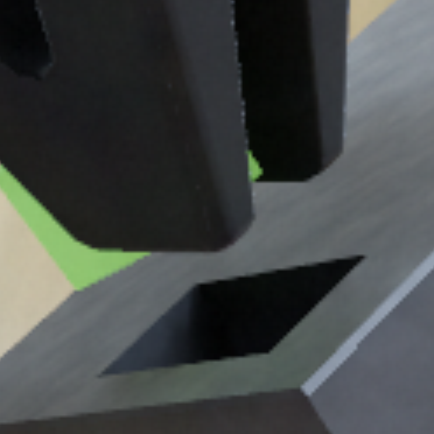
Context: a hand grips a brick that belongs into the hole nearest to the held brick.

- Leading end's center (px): (171, 229)
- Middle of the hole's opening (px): (229, 316)
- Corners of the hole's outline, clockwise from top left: (97, 377), (195, 284), (368, 253), (268, 353)
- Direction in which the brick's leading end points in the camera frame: [0.58, 0.81, 0.10]
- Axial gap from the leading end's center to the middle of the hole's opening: 6.8 mm
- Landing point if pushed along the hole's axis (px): (223, 310)
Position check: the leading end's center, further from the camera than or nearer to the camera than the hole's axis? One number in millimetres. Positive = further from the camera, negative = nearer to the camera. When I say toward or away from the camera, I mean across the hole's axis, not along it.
2.0
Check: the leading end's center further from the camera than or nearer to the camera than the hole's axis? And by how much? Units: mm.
2.0 mm further
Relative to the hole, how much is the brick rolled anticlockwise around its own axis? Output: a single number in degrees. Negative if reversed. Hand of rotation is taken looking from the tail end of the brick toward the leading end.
0
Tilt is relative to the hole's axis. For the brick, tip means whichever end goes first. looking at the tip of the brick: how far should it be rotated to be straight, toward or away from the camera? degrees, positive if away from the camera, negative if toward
+9°
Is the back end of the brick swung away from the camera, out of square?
Yes
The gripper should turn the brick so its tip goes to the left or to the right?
So the tip goes to the left.
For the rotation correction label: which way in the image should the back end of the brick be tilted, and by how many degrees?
Right, 4°
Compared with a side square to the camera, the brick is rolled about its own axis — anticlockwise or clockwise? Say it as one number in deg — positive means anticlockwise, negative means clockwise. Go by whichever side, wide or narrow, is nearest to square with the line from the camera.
33
